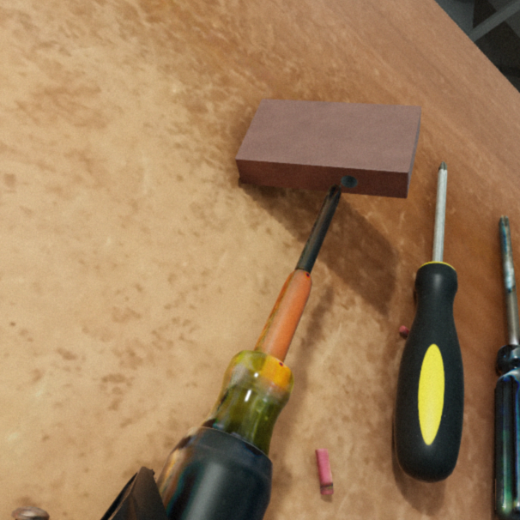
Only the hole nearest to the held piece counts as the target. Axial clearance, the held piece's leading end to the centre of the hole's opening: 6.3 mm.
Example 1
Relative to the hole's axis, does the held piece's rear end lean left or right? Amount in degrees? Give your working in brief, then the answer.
Leading end at (337, 186)
50 mm back along its center line: (285, 309)
If it were straight, that would be at (300, 313)
The difference has a component of 15.2 px left
At about 3.6 px/mm, that's 15.2 / 3.6 = 4.2 mm
Its rear end leans asin(4.2 / 50) = 5° that way, so its leading end points right
=> 5° left
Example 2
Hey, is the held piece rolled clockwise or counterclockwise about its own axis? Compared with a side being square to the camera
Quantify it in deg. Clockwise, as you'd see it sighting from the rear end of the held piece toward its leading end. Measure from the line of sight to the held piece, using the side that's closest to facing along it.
19° counterclockwise
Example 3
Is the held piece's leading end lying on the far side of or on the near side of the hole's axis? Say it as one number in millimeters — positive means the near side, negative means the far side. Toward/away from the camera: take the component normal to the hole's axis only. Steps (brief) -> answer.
Leading end at (337, 186), hole at (349, 181)
Gap along the axis ≈ 6.3 mm
Pushed straight in, it lands at (341, 173)
Its miss has a component of 6.5 px to the near side
Scale that way ≈ 2.14 px/mm
Offset = 6.5 / 2.14 = 3.0 mm
=> +3.0
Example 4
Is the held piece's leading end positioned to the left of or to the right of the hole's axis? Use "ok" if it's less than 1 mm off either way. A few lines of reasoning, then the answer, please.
Leading end at (337, 186), hole at (349, 181)
Gap along the axis ≈ 6.3 mm
Pushed straight in, it lands at (341, 173)
Its miss has a component of 9.8 px left
Scale that way ≈ 2.99 px/mm
Offset = 9.8 / 2.99 = 3.3 mm
=> Left
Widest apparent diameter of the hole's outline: 16 px
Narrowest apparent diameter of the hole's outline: 11 px
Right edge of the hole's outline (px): (357, 183)
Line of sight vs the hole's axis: 46°
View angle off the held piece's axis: 47°
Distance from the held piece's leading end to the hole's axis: 4.5 mm
